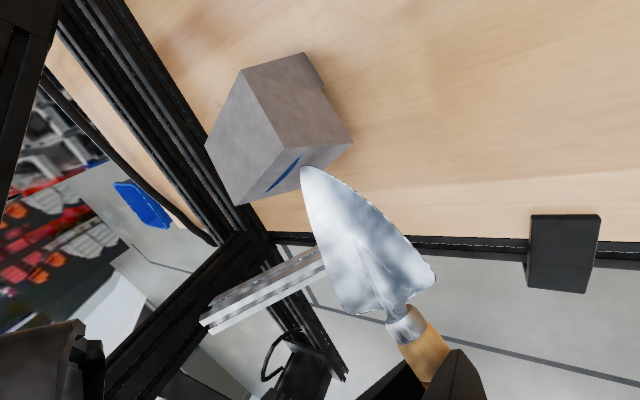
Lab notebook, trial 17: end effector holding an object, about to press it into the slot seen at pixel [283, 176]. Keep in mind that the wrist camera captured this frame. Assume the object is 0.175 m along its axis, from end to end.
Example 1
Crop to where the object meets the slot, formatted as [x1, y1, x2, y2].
[190, 50, 470, 330]
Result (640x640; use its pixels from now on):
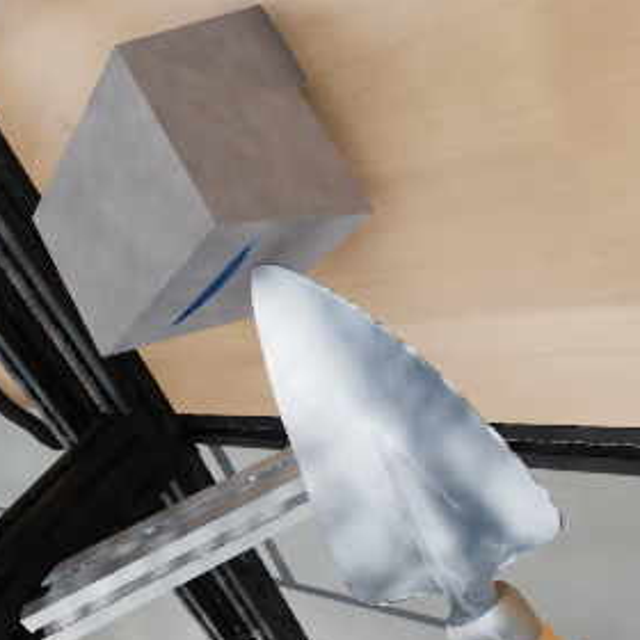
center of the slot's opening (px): [213, 288]
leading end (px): [254, 265]
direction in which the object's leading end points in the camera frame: [-0.56, -0.80, 0.23]
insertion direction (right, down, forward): [-0.49, -0.86, 0.16]

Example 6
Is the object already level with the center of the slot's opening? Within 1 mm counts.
yes
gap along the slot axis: 0.2 mm
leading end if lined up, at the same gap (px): [214, 288]
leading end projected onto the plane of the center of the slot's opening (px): [254, 264]
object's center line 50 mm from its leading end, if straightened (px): [373, 473]

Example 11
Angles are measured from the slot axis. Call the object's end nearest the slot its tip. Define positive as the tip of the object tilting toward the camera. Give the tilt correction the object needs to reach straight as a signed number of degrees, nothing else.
4.2

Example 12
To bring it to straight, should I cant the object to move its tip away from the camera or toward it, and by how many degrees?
Tip toward the camera, 4.2°

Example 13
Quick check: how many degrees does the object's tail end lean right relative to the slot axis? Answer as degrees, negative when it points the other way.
5.1
